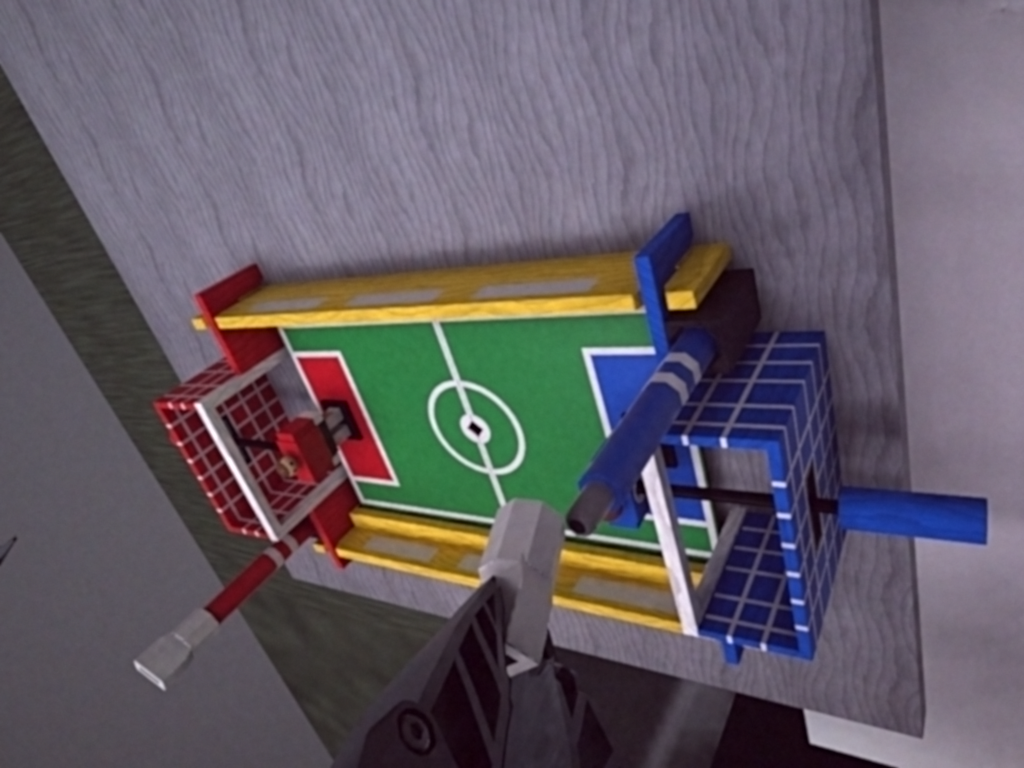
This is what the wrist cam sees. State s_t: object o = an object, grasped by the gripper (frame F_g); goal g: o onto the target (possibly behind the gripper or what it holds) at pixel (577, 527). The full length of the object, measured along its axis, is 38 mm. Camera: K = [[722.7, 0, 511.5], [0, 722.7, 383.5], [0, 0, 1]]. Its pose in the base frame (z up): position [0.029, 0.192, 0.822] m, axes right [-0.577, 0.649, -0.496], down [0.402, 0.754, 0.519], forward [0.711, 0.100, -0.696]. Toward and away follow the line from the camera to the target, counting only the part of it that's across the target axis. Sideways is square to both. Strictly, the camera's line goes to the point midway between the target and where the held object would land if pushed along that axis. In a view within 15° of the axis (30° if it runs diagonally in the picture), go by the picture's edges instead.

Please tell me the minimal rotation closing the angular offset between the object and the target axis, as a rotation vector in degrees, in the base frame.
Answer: [14, 8, 0]
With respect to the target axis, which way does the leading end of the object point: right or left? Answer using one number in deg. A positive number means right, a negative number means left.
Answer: -16
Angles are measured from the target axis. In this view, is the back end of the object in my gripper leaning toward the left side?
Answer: No
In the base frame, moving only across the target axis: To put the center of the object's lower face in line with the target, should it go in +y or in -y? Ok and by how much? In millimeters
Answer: 8.5 mm +y
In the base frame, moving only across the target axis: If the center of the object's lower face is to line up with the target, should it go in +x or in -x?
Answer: -x
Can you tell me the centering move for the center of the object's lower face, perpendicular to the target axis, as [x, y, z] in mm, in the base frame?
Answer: [-4.7, 8.5, 0.0]
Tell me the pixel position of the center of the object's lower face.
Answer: (532, 521)
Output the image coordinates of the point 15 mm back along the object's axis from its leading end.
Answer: (517, 572)
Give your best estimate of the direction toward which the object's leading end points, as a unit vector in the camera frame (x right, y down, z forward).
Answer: [0.23, -0.63, 0.74]
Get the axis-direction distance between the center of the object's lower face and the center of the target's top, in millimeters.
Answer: 5.6
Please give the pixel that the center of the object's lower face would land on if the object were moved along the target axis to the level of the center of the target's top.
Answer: (542, 506)
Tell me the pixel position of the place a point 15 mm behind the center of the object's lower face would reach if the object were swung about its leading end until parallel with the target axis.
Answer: (500, 564)
